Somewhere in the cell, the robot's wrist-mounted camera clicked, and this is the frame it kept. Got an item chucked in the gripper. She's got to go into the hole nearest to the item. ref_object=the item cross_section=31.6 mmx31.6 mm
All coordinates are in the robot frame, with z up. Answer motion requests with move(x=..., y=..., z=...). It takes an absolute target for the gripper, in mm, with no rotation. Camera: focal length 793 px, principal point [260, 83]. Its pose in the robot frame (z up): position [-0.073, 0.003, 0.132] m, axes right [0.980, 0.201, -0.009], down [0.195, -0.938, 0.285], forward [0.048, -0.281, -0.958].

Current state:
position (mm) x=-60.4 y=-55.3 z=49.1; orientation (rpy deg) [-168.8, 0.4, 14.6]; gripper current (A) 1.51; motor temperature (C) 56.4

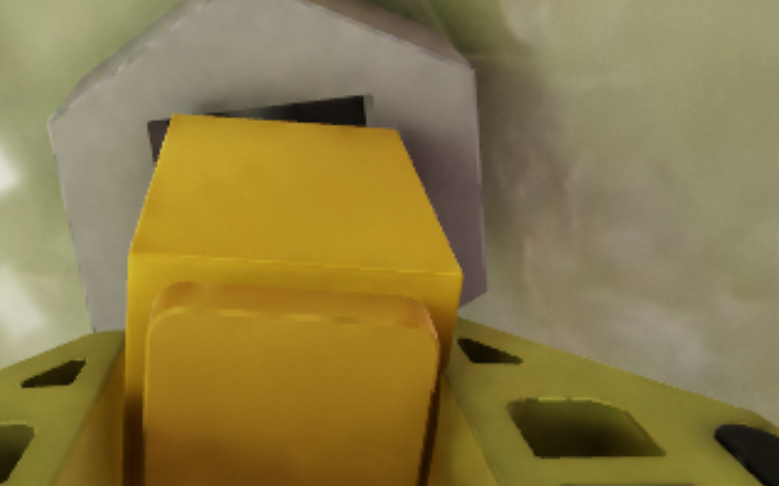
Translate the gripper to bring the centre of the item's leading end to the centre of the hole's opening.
move(x=-60.8, y=-55.1, z=45.9)
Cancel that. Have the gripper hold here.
move(x=-60.4, y=-55.3, z=49.1)
